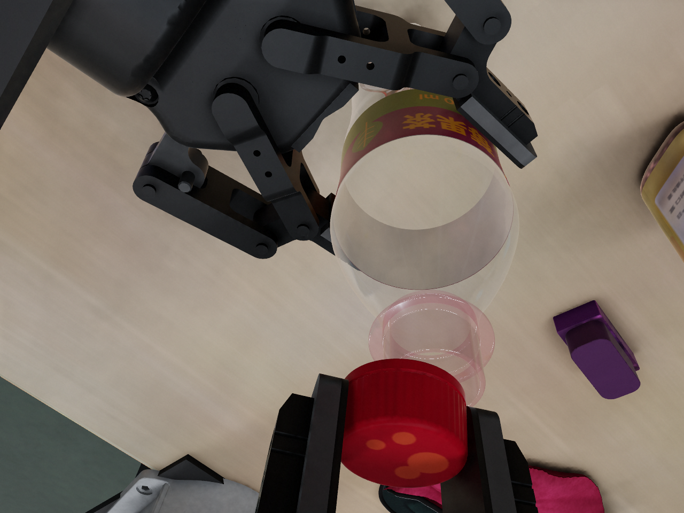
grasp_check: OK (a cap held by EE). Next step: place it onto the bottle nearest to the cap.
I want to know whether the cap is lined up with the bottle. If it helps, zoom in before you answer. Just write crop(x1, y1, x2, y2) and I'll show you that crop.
crop(220, 233, 500, 513)
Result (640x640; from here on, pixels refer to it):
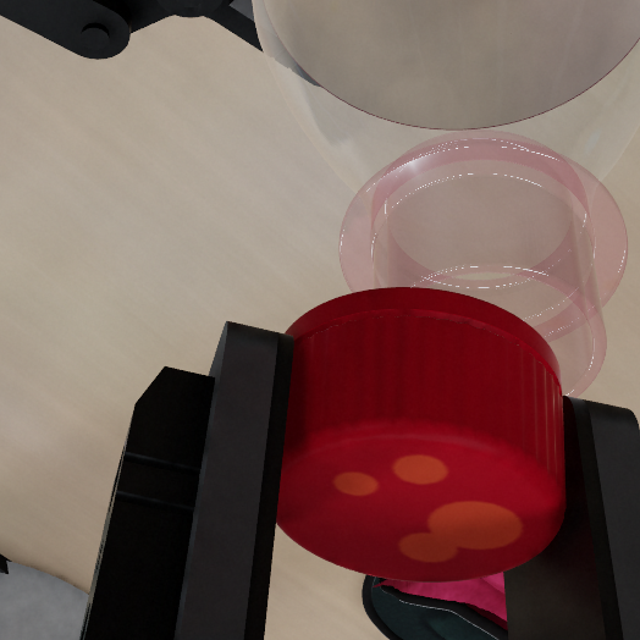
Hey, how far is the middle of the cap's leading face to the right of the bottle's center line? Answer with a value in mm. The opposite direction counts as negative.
-7.6
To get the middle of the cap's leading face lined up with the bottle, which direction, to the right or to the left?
Right
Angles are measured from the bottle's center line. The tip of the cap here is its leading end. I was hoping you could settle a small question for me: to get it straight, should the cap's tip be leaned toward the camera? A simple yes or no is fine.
No
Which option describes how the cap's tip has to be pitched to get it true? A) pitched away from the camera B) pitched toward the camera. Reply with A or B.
A
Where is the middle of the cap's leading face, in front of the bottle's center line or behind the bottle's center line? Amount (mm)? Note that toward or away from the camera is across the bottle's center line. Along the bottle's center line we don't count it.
2.0 mm in front
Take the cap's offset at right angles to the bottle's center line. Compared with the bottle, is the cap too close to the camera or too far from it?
Too close
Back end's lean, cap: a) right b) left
b
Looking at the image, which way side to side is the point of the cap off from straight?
Right
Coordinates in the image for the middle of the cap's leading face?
(415, 374)
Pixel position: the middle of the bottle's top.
(488, 349)
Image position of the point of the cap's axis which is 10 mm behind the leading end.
(412, 461)
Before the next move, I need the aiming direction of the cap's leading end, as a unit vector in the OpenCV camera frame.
[0.11, -0.67, 0.73]
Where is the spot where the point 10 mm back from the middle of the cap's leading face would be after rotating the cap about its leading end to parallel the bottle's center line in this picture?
(414, 454)
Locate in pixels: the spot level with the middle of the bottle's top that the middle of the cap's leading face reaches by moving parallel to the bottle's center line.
(416, 336)
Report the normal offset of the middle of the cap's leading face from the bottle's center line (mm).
7.8
